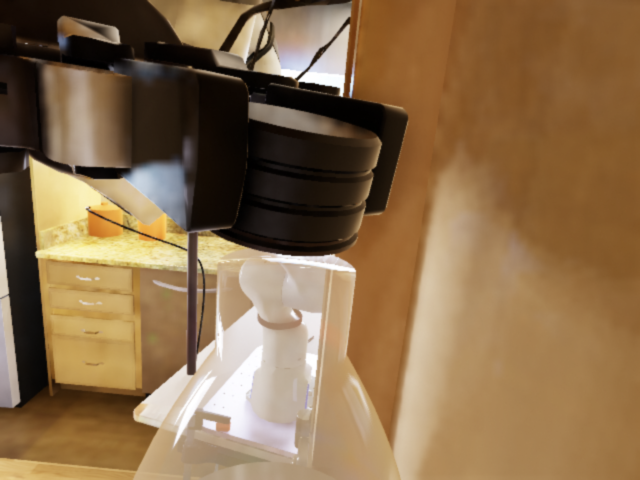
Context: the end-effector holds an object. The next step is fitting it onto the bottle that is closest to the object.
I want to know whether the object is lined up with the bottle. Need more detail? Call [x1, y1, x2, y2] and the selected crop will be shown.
[120, 40, 410, 330]
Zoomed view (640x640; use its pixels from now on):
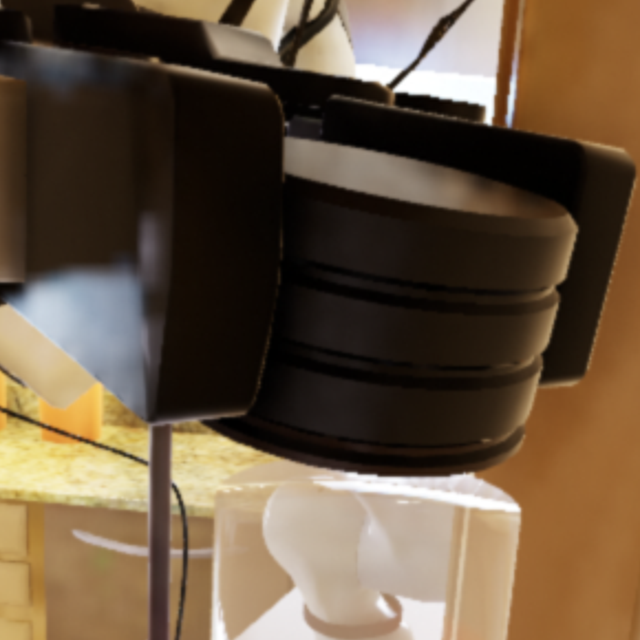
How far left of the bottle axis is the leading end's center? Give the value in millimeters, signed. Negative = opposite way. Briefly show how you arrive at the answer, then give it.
Leading end at (351, 399), bottle at (370, 498)
Gap along the axis ≈ 7.4 mm
Pushed straight on, it lands at (345, 483)
Its miss has a component of 25.9 px left
Scale that way ≈ 11.85 px/mm
Offset = 25.9 / 11.85 = 2.2 mm
So: 2.2
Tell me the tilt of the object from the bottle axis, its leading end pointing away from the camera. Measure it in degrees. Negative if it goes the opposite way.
9
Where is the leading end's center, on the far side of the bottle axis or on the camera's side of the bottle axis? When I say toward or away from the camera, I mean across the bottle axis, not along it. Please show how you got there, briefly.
Leading end at (351, 399), bottle at (370, 498)
Gap along the axis ≈ 7.4 mm
Pushed straight on, it lands at (345, 483)
Its miss has a component of 13.0 px away from the camera
Scale that way ≈ 3.63 px/mm
Offset = 13.0 / 3.63 = 3.6 mm
So: Far side
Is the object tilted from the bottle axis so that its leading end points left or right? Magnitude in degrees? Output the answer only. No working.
Left, 6°
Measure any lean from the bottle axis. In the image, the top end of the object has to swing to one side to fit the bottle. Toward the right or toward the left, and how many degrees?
Toward the left, 6°
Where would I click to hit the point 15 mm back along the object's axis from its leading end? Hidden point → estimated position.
(382, 222)
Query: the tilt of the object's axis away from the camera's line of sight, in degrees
69°
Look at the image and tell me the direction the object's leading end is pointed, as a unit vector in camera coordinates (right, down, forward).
[-0.20, 0.90, 0.38]
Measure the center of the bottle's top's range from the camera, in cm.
7.4 cm
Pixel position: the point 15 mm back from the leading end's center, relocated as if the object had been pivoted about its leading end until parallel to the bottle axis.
(363, 217)
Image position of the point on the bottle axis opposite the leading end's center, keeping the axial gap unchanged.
(376, 410)
